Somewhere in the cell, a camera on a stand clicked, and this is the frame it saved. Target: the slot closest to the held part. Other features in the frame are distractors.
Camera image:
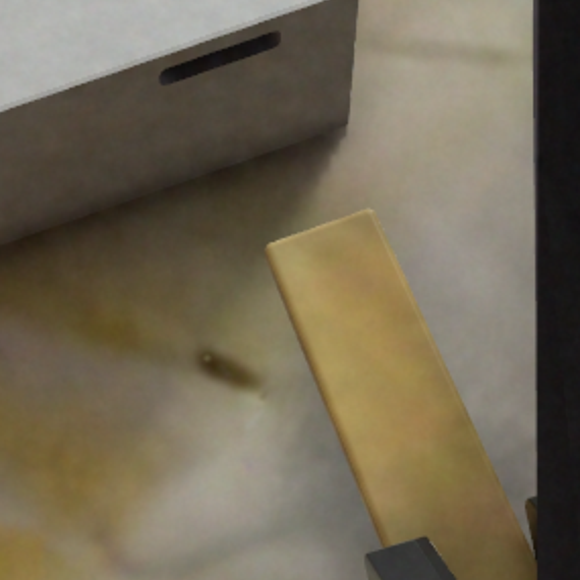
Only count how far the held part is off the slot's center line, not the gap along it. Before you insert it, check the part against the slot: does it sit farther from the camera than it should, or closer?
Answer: Farther
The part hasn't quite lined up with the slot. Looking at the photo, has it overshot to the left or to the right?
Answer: It has overshot to the right.
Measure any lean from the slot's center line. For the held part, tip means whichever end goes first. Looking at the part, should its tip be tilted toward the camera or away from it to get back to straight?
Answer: toward
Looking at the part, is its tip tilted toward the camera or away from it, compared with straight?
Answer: away
